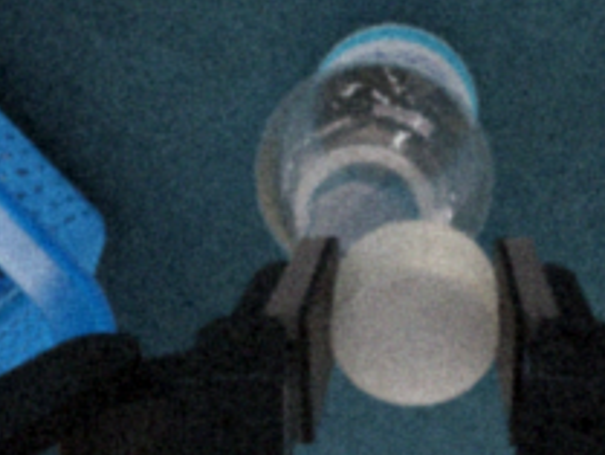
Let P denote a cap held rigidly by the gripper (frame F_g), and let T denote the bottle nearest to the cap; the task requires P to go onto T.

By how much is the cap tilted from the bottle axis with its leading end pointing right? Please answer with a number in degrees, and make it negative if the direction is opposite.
-1
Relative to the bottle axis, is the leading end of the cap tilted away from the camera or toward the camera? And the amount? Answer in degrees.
toward, 7°
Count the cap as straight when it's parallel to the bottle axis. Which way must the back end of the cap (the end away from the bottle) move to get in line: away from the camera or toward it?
Toward it
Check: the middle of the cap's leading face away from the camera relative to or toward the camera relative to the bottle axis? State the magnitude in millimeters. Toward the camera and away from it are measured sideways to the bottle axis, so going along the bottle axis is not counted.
away, 4.2 mm
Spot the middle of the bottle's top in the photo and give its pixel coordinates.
[357, 242]
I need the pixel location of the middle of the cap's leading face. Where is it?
[416, 291]
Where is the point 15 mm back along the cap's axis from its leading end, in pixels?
[414, 336]
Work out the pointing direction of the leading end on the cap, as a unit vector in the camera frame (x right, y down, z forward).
[0.00, -0.42, 0.91]
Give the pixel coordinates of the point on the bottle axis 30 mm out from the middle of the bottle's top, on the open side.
[340, 305]
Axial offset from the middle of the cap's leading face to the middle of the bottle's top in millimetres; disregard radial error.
9.9 mm
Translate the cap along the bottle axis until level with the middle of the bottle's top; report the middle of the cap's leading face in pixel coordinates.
[417, 271]
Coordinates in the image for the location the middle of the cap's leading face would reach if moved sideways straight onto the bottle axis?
[352, 260]
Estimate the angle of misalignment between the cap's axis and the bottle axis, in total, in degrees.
8°
